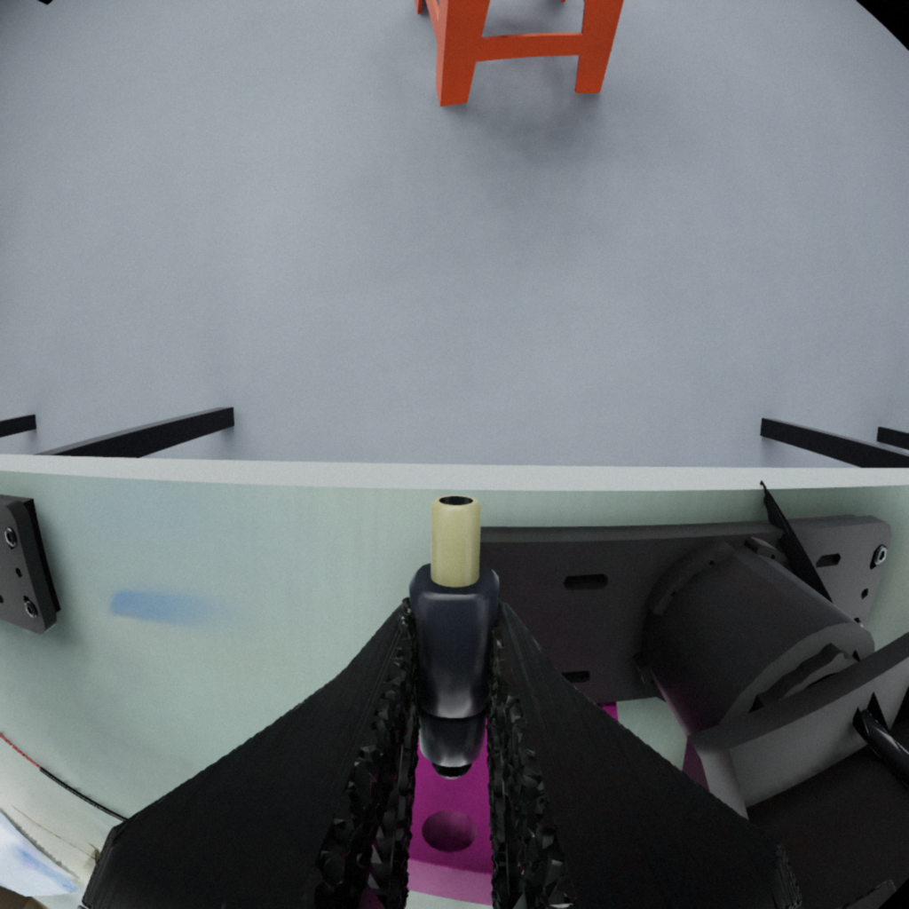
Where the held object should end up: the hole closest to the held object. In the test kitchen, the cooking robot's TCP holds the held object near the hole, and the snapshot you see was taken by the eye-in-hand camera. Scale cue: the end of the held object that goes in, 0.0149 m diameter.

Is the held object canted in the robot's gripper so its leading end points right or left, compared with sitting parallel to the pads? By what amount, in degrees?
0°
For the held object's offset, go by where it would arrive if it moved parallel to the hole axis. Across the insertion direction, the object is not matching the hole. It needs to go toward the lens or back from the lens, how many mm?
Back from the lens, 3.0 mm.
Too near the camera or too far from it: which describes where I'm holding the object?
Too near the camera.
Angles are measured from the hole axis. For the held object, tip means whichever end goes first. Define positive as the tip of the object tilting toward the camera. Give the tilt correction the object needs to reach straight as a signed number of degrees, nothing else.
-2
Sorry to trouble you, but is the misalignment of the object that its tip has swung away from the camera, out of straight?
No
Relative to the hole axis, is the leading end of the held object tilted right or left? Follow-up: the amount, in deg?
right, 1°
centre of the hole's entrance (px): (449, 830)
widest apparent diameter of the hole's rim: 56 px
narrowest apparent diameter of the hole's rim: 42 px
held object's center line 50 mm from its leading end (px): (454, 589)
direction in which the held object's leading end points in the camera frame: [-0.01, 0.99, 0.17]
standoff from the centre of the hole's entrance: 35.0 mm
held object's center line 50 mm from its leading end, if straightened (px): (457, 593)
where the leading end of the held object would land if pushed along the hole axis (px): (448, 838)
